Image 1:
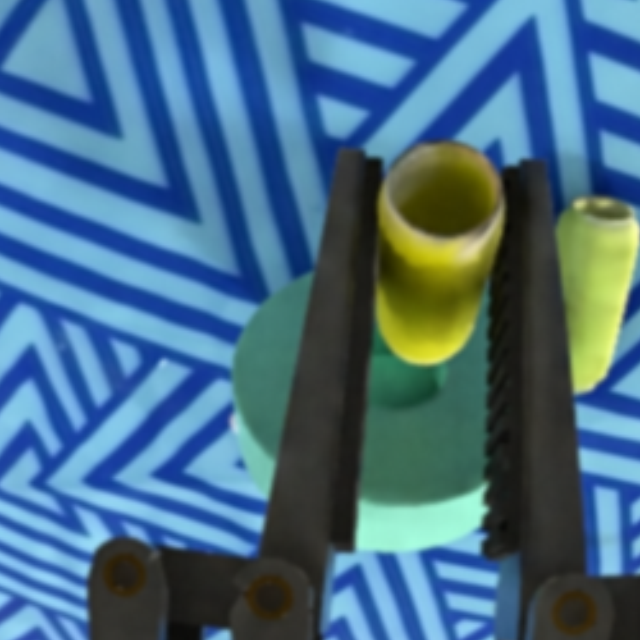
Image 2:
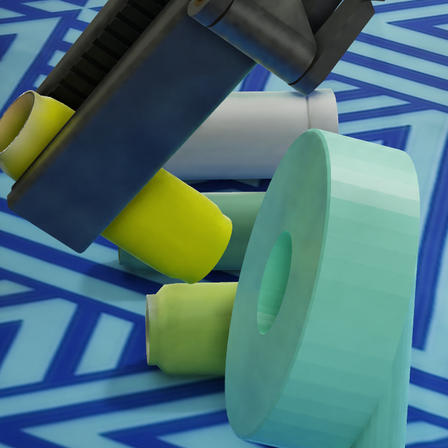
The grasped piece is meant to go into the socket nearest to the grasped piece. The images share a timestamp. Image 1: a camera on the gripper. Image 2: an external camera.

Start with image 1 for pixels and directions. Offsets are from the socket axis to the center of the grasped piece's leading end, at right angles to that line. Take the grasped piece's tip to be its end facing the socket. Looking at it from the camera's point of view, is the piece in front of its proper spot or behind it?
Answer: front

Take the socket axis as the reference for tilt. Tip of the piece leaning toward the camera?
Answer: No

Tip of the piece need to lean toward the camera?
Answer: Yes

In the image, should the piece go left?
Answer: Yes
